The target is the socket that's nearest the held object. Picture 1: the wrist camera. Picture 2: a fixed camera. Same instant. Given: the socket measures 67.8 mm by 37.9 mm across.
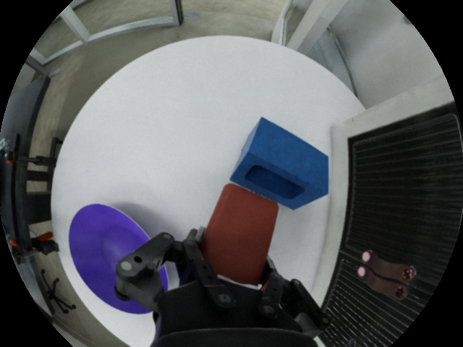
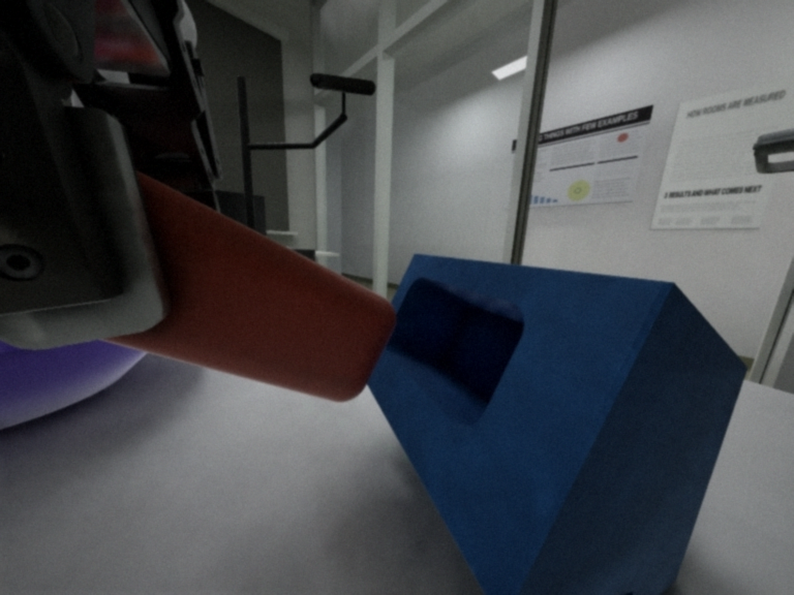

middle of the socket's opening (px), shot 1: x=274, y=184
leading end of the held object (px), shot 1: x=250, y=196
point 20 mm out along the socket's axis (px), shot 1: x=270, y=199
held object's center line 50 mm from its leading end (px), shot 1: x=236, y=238
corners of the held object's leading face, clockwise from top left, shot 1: x=229, y=180, x=278, y=201, x=267, y=209, x=224, y=191
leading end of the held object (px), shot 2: x=357, y=333
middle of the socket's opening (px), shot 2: x=434, y=332
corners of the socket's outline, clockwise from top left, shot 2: x=415, y=275, x=535, y=308, x=469, y=441, x=381, y=344
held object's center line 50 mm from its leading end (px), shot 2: x=222, y=277
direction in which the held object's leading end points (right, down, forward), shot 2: [0.79, 0.42, 0.44]
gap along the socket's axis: 20.1 mm
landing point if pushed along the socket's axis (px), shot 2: x=397, y=347
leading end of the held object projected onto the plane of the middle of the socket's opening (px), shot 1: x=255, y=182

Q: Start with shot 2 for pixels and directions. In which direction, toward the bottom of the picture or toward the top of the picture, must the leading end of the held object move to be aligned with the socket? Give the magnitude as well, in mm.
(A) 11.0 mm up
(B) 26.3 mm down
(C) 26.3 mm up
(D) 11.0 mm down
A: A

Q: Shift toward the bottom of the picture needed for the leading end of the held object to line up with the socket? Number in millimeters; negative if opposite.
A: -11.0

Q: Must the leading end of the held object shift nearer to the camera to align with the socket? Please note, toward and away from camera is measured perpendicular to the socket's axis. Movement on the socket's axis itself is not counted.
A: yes

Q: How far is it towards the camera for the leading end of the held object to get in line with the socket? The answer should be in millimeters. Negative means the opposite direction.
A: +21.1

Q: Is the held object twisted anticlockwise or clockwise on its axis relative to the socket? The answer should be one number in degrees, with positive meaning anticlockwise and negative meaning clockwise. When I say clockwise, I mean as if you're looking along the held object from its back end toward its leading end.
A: +2

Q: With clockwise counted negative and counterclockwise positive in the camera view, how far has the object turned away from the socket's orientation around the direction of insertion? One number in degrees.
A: +2°

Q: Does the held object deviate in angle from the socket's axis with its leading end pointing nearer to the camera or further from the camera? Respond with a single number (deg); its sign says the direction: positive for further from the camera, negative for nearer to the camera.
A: +1
